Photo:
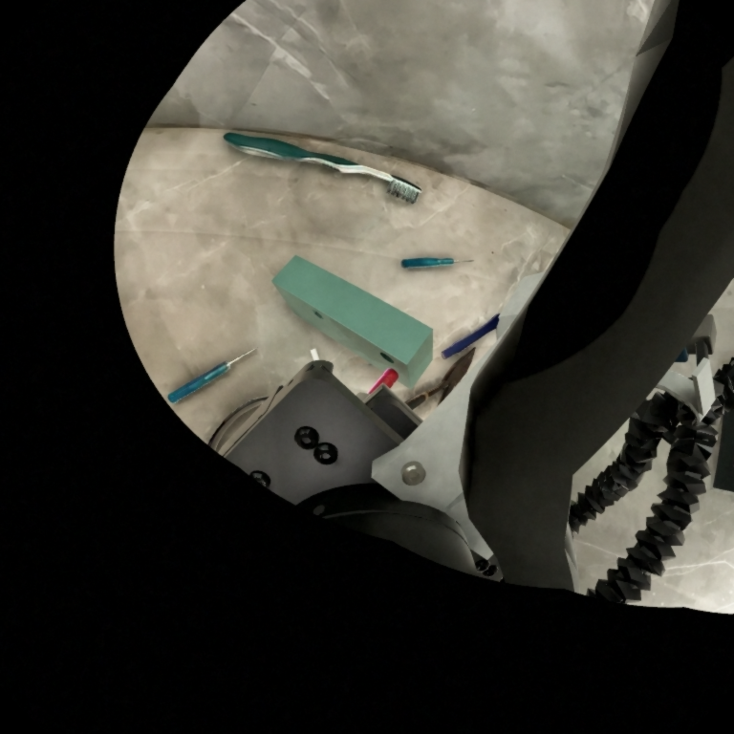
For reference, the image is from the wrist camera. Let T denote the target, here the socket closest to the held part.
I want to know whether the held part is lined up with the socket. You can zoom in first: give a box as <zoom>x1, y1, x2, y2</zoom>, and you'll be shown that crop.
<zoom>330, 310, 430, 410</zoom>
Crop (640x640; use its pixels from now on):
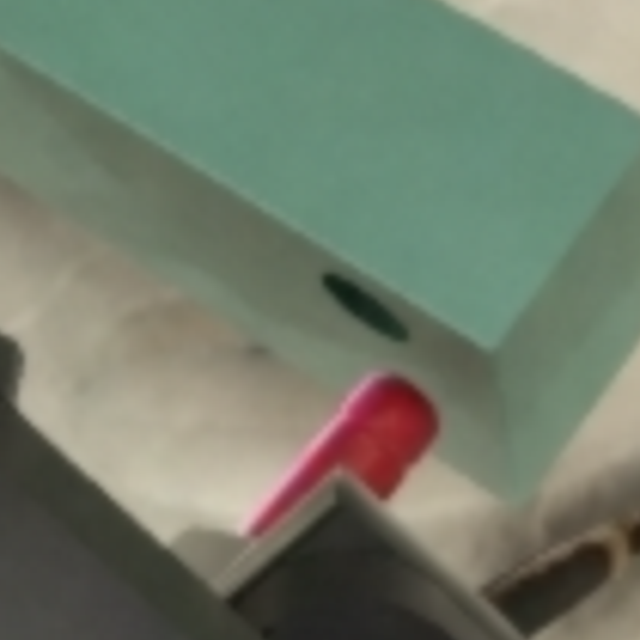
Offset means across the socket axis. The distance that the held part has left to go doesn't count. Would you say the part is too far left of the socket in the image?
No
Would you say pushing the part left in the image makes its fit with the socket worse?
No
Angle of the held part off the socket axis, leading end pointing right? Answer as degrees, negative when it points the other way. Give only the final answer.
2
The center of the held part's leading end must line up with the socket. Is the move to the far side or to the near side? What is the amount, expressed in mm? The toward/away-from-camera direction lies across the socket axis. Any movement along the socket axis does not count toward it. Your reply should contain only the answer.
far side, 2.3 mm
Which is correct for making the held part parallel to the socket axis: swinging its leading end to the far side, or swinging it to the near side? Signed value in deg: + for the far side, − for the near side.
4
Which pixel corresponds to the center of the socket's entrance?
(364, 307)
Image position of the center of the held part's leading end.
(417, 388)
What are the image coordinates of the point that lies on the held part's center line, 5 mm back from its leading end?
(382, 431)
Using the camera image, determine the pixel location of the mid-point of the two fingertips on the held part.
(216, 627)
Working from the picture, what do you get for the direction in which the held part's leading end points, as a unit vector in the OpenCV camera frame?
[0.63, -0.76, 0.12]
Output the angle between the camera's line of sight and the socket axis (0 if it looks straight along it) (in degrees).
76 degrees
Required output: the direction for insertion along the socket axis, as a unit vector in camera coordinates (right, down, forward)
[0.60, -0.78, 0.19]
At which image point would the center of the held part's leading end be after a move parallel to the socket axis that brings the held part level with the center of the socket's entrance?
(441, 357)
